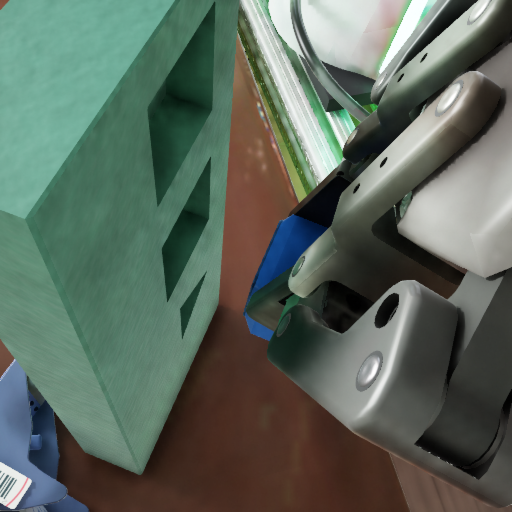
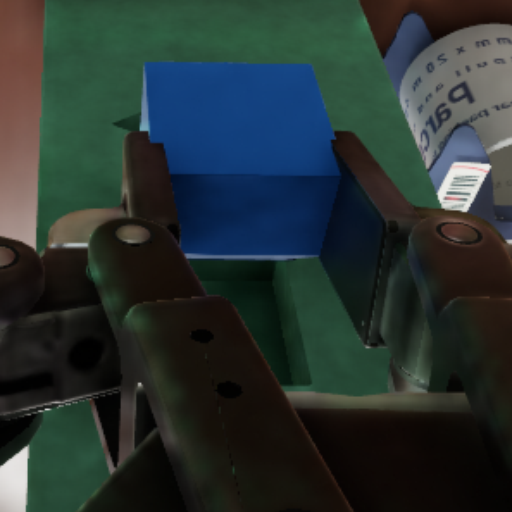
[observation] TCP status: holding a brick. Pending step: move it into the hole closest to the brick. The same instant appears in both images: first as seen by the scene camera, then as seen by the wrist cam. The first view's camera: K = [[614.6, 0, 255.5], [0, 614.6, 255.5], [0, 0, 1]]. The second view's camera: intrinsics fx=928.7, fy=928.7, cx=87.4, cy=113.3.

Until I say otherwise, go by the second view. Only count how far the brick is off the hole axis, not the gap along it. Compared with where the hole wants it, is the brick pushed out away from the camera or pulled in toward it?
Pushed out
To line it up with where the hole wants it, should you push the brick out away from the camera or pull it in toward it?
Pull in
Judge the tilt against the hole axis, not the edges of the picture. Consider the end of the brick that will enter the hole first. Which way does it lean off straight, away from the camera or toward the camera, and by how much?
Toward the camera, 3°
